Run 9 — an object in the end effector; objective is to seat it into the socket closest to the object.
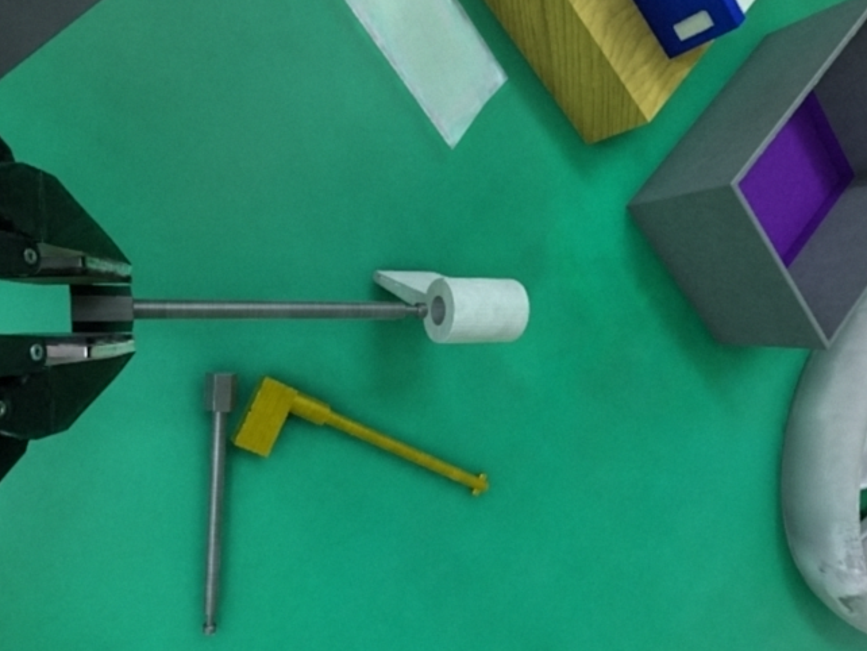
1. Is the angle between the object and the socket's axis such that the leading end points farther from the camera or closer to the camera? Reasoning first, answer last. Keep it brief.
Leading end at (425, 310)
50 mm back along its center line: (297, 310)
If it were straight, that would be at (293, 310)
The difference has a component of 3.8 px closer to the camera
At about 0.8 px/mm, that's 3.8 / 0.8 = 4.7 mm
Its rear end leans asin(4.7 / 50) = 5° that way, so its leading end points farther from the camera
=> farther
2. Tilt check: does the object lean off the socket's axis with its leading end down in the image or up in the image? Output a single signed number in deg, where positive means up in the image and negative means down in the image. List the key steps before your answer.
Leading end at (425, 310)
50 mm back along its center line: (297, 310)
If it were straight, that would be at (293, 310)
The difference has a component of 0.6 px up in the image
At about 3.02 px/mm, that's 0.6 / 3.02 = 0.2 mm
Its rear end leans asin(0.2 / 50) = 0° that way
=> 0
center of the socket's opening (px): (437, 310)
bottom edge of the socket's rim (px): (437, 325)
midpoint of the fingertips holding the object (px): (86, 309)
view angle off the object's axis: 56°
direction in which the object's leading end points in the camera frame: [0.89, -0.05, 0.45]
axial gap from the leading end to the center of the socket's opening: 6.3 mm
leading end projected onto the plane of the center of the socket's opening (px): (440, 310)
